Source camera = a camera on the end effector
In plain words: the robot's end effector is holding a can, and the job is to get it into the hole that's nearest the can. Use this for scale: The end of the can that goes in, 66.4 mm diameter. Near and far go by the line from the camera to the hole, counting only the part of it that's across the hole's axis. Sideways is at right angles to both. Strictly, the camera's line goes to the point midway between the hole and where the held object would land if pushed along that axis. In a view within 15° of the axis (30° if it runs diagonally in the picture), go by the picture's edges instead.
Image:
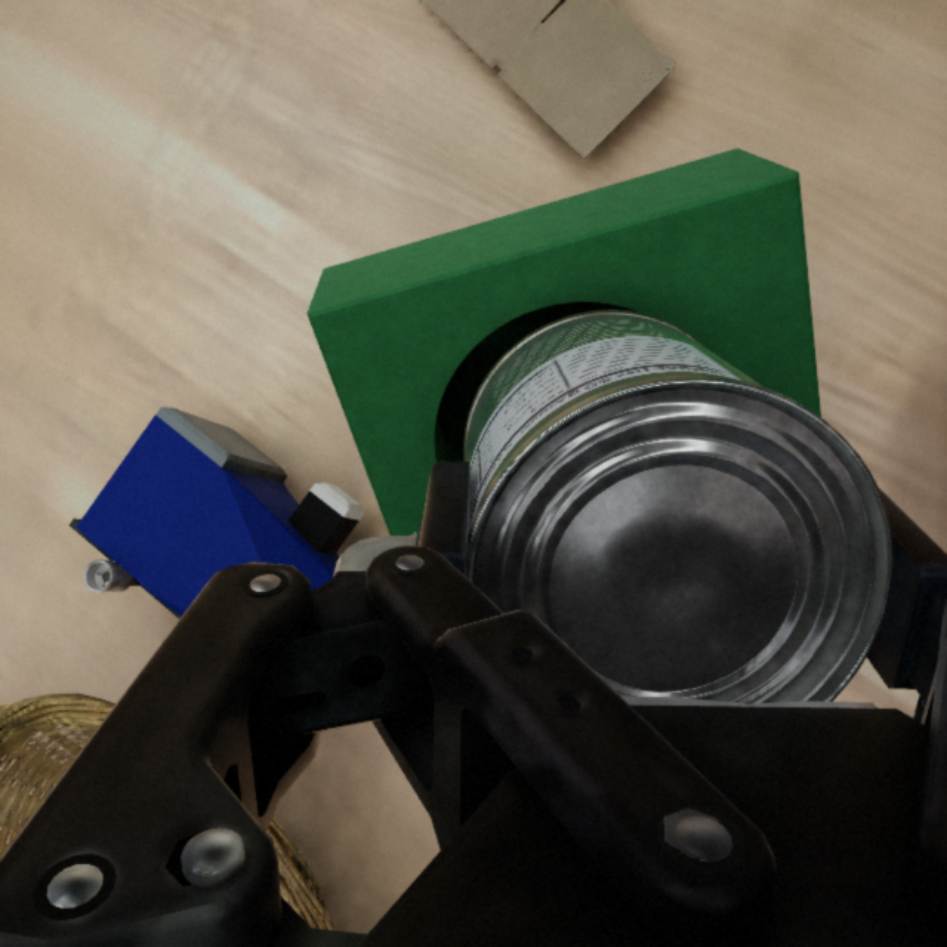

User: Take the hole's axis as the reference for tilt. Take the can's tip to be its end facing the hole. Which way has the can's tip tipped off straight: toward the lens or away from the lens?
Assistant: Away from the lens, by 9.3°.
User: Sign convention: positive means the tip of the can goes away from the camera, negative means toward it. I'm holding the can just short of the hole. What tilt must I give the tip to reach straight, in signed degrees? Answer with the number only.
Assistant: -9.3
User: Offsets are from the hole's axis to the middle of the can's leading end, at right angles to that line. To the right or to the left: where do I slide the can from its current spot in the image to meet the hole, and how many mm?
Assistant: To the left, 5.4 mm
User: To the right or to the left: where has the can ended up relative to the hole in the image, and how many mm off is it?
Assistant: To the right, 5.4 mm
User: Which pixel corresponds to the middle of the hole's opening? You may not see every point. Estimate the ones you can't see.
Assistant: (574, 438)
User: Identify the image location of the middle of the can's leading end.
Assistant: (603, 450)
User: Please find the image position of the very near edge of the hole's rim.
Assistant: (522, 314)
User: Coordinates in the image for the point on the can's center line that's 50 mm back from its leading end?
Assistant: (644, 529)
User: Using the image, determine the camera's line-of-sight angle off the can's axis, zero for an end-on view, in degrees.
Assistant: 19.2°
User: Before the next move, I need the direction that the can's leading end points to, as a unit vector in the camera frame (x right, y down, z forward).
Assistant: [-0.01, -0.32, 0.95]
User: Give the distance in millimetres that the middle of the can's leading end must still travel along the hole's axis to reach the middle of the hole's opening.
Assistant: 10.6 mm
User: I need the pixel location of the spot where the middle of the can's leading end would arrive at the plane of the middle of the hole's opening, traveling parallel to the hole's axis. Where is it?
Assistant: (594, 431)
